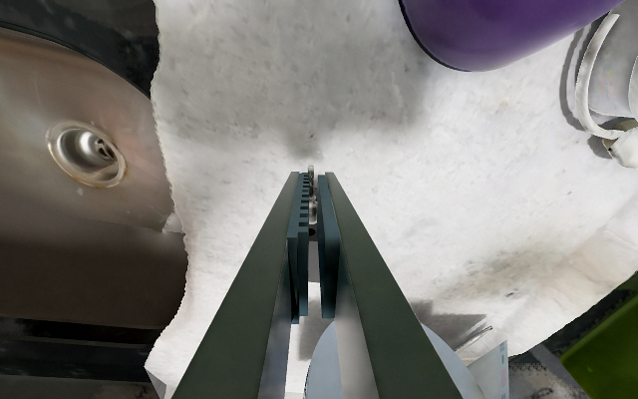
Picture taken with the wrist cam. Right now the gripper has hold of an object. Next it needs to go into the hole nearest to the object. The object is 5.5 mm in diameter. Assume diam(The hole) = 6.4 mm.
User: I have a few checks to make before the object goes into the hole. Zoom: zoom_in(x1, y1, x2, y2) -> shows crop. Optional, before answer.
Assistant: zoom_in(240, 160, 390, 310)
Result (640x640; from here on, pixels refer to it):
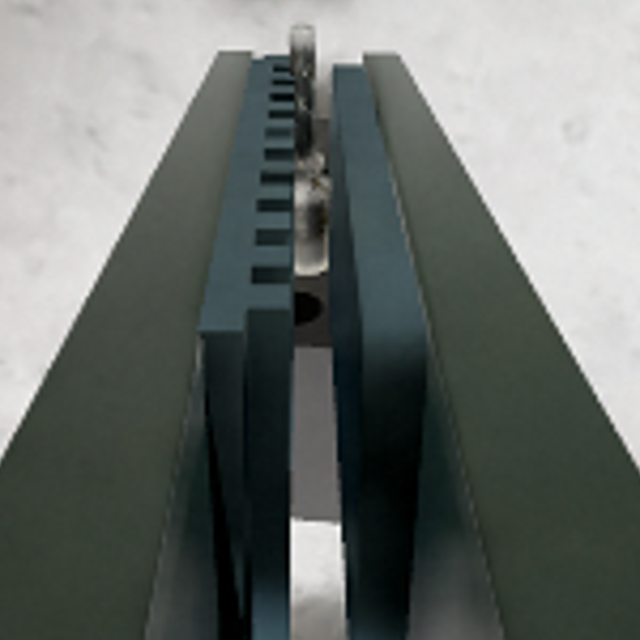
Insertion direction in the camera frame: [0.03, 0.89, 0.46]
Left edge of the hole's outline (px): [267, 309]
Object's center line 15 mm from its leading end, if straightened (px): [299, 127]
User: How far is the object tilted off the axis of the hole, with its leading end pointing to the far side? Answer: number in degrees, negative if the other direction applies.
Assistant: 10
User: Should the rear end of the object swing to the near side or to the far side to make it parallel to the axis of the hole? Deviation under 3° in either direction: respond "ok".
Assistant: Far side
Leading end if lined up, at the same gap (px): [290, 227]
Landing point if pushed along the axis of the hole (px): [311, 345]
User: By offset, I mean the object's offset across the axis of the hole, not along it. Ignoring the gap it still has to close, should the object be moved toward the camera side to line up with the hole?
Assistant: No
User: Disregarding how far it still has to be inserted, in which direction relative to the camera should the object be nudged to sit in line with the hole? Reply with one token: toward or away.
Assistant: away
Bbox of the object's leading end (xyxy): [279, 242, 334, 280]
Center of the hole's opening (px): [295, 308]
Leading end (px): [307, 261]
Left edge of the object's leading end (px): [279, 262]
